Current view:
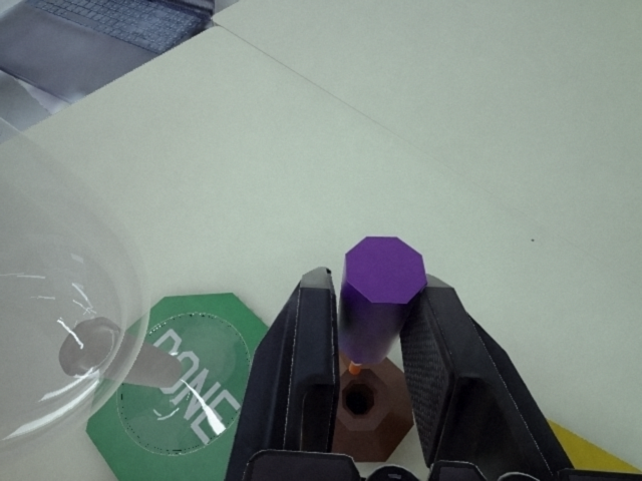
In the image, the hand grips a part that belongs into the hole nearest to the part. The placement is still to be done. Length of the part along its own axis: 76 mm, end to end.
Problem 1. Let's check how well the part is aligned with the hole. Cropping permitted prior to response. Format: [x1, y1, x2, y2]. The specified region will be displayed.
[290, 260, 460, 430]
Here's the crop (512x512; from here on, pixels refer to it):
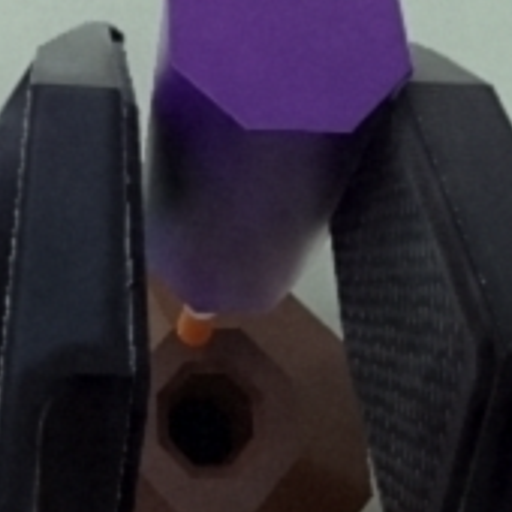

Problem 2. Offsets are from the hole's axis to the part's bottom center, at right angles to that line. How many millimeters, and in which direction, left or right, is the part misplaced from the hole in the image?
1.9 mm, left

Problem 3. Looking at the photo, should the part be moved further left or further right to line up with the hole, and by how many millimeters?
Further right, 1.9 mm

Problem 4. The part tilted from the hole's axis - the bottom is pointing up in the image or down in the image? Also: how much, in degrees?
9° down

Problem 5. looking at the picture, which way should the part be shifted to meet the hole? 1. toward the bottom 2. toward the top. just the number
1

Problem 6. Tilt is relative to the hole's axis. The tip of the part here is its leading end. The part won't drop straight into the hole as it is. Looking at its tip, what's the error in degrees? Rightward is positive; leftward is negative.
-3°

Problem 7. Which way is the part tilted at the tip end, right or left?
Left

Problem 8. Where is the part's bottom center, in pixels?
(193, 332)

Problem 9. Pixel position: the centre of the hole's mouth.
(210, 417)

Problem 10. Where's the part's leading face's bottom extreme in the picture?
(194, 349)

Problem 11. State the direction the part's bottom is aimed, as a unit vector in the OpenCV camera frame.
[-0.02, 0.60, 0.80]

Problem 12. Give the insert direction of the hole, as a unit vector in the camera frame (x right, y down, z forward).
[0.04, 0.47, 0.88]

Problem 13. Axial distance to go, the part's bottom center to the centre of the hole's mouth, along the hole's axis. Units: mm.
Hard to tell when looking along the axis: roughly 0 to 6 mm. A look from the side would settle it.

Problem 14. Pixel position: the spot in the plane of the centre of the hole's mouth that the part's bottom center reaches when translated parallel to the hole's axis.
(192, 334)
